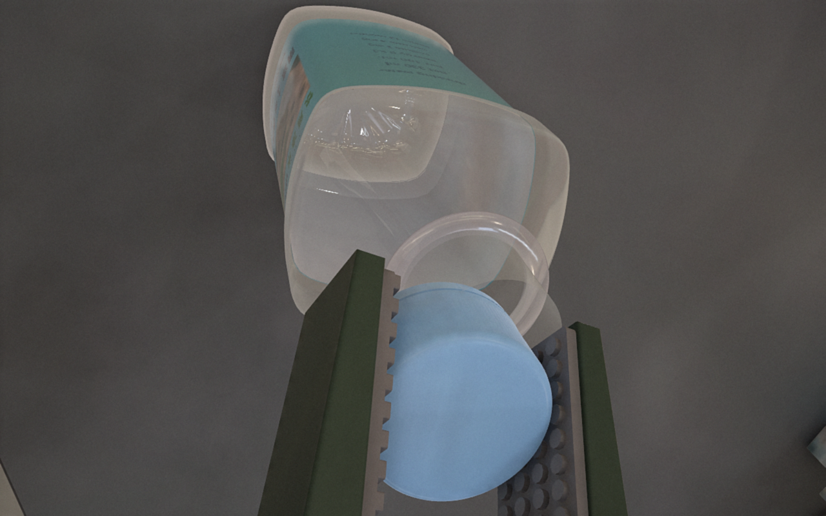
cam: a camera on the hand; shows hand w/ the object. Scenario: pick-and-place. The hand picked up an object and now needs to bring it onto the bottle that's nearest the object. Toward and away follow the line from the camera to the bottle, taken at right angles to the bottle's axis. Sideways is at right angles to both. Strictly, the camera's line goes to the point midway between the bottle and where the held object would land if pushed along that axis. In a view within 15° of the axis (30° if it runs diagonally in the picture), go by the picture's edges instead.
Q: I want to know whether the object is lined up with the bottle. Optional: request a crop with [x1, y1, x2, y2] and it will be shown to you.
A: [230, 56, 690, 516]
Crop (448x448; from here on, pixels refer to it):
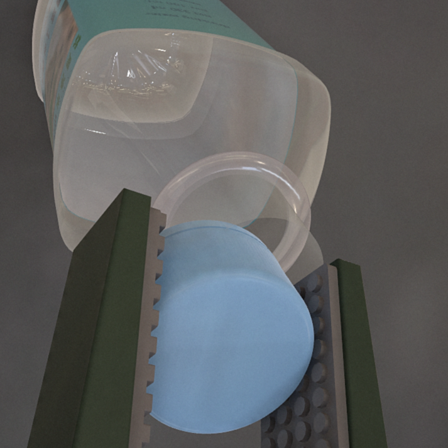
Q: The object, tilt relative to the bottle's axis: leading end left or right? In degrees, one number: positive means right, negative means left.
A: -2
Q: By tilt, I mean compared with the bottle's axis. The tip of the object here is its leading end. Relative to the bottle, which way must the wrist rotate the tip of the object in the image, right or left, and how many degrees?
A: Right, 2 degrees
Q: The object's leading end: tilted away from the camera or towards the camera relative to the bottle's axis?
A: away
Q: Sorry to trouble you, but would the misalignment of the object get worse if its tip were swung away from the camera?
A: Yes
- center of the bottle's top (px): (230, 231)
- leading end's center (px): (196, 298)
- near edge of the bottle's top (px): (199, 162)
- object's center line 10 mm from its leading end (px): (210, 328)
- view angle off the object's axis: 33°
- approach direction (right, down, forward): [-0.22, -0.46, 0.86]
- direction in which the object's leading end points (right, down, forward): [-0.22, -0.38, 0.90]
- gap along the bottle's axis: 1.5 cm
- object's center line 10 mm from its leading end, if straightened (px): (210, 332)
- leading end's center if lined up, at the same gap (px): (253, 272)
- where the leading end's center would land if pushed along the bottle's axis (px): (178, 256)
